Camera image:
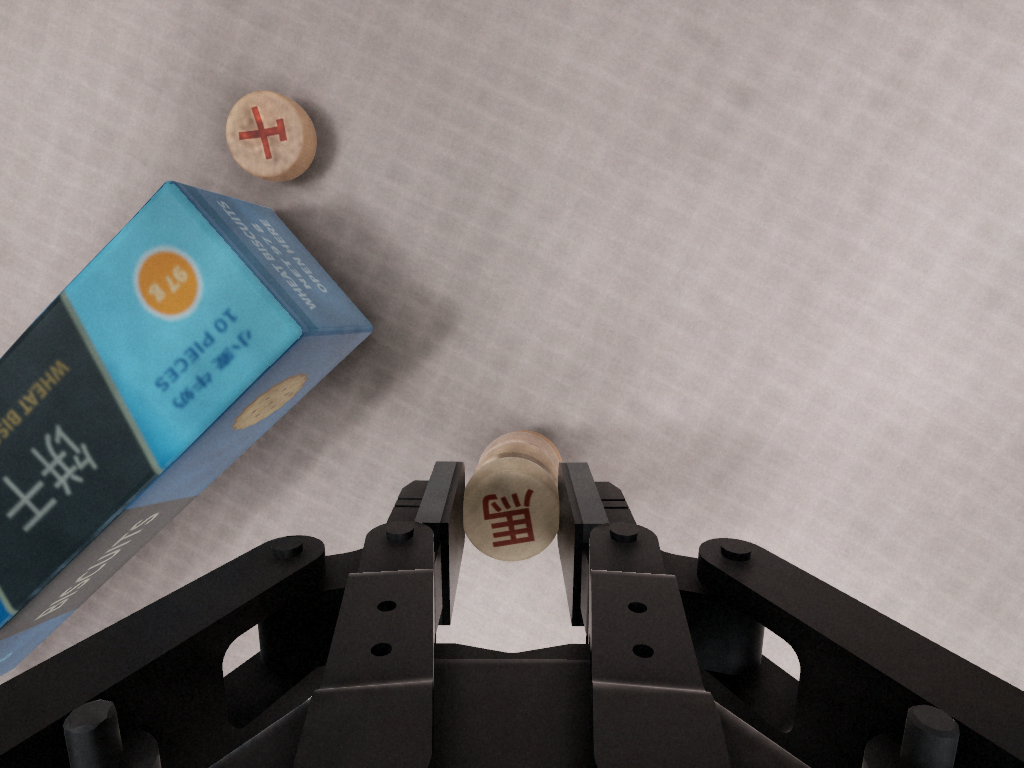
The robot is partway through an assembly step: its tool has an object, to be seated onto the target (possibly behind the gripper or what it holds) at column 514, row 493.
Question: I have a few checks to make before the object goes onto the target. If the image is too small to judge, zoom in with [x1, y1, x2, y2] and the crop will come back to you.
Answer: [410, 420, 600, 610]
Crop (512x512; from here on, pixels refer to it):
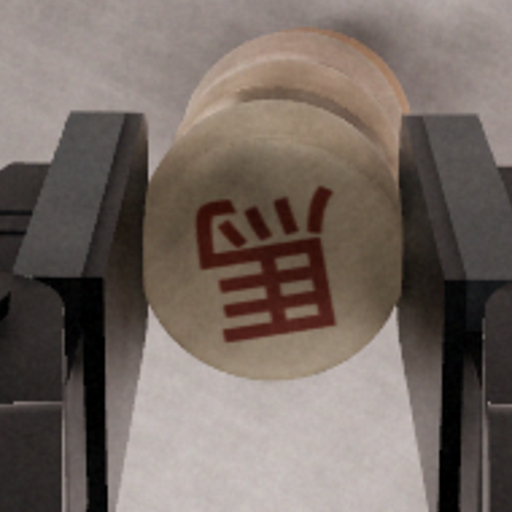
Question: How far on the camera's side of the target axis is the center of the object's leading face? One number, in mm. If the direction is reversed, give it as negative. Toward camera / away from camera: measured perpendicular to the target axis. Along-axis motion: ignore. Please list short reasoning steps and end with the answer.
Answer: Leading end at [273, 215], target at [281, 198]
Gap along the axis ≈ 11.0 mm
Pushed straight on, it lands at [284, 176]
Its miss has a component of 21.6 px nearer to the camera
Scale that way ≈ 9.24 px/mm
Offset = 21.6 / 9.24 = 2.3 mm
=> +2.3
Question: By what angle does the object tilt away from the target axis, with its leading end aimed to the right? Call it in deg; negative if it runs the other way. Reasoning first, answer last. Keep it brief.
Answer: Leading end at [273, 215]
10 mm back along its center line: [272, 261]
If it were straight, that would be at [261, 254]
The difference has a component of 12.6 px to the right
At about 11.07 px/mm, that's 12.6 / 11.07 = 1.1 mm
Its back end leans asin(1.1 / 10) = 6° that way, so its leading end points to the left
=> -6
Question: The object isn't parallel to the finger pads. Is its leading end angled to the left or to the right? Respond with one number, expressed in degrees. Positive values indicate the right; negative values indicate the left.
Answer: 0
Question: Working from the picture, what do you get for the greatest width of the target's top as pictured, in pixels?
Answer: 238
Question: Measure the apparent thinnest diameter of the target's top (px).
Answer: 222
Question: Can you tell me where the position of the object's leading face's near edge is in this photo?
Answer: [307, 99]
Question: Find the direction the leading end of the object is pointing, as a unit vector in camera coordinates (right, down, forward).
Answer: [0.00, -0.24, 0.97]
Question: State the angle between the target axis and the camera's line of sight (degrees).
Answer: 21
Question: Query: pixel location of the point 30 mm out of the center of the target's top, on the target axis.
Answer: [246, 320]
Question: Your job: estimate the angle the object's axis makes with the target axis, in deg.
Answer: 7
